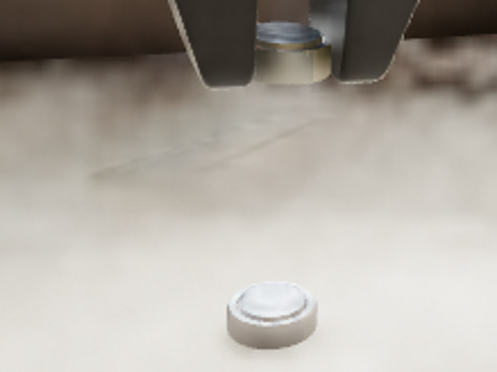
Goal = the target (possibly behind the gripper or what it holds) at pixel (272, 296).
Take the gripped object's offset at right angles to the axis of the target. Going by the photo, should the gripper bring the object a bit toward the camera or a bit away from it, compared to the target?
A bit away from the camera, 1.6 mm.
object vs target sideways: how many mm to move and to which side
0.9 mm, left
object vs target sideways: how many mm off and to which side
0.9 mm, right
